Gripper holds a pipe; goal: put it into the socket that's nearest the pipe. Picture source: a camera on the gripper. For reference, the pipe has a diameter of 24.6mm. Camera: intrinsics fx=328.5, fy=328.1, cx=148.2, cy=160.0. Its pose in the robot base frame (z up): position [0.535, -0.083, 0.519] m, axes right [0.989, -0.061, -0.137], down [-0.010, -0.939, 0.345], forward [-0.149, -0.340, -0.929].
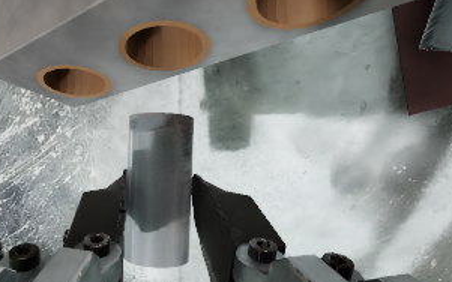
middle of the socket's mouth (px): (163, 49)
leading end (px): (161, 117)
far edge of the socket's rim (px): (163, 68)
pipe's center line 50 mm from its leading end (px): (156, 249)
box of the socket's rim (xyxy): [124, 25, 202, 68]
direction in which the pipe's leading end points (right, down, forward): [0.04, -1.00, 0.02]
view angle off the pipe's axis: 81°
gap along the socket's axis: 20.9 mm
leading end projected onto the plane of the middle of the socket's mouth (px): (162, 67)
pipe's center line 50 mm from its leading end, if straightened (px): (159, 253)

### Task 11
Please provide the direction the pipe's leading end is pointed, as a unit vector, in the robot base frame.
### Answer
[0.05, 0.93, -0.37]

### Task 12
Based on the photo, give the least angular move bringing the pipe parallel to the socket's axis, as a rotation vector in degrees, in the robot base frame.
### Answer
[-11, 1, 2]

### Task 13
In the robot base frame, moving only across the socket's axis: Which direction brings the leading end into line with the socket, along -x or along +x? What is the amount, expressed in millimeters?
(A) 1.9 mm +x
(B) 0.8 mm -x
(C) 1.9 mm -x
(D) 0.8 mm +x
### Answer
A

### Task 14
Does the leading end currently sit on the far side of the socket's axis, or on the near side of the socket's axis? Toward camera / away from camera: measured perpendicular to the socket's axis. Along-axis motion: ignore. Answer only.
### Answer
far side

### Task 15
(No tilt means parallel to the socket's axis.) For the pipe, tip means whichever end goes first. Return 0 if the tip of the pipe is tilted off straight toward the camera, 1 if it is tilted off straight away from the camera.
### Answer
0

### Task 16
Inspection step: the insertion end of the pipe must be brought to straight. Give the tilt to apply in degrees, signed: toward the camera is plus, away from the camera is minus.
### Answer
-11°

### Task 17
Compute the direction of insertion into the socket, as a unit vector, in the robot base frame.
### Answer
[0.00, 0.84, -0.54]
